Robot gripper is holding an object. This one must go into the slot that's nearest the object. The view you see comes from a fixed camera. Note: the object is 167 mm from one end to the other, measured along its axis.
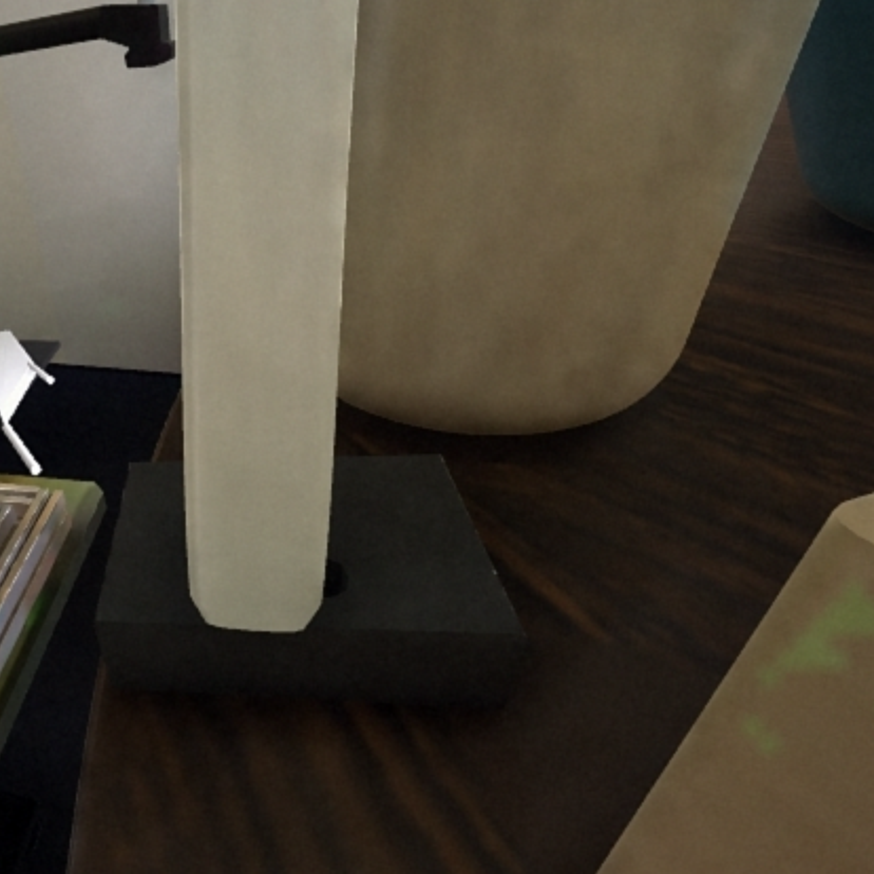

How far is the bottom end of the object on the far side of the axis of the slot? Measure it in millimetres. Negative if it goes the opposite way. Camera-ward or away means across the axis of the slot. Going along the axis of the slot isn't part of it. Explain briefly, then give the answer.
Leading end at [254, 620], slot at [269, 574]
Gap along the axis ≈ 1.4 mm
Pushed straight in, it lands at [254, 628]
Its miss has a component of 54.4 px toward the camera
Scale that way ≈ 6.54 px/mm
Offset = 54.4 / 6.54 = 8.3 mm
Final answer: -8.3
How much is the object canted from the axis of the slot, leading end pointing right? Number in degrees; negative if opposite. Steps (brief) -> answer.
Leading end at [254, 620]
50 mm back along its center line: [260, 213]
If it were straight, that would be at [228, 205]
The difference has a component of 31.2 px right
At about 13.8 px/mm, that's 31.2 / 13.8 = 2.3 mm
Its tail end leans asin(2.3 / 50) = 3° that way, so its leading end points left
Final answer: -3
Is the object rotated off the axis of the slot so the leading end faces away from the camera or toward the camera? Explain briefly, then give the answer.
If it were straight, the object would be seen about 36° from end-on
It's seen about 33° from end-on
Its tail end leans 36 - 33 = 3° toward the camera, so its leading end points away from the camera
Final answer: away
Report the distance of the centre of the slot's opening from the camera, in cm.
8.4 cm
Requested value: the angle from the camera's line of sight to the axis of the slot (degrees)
40 degrees
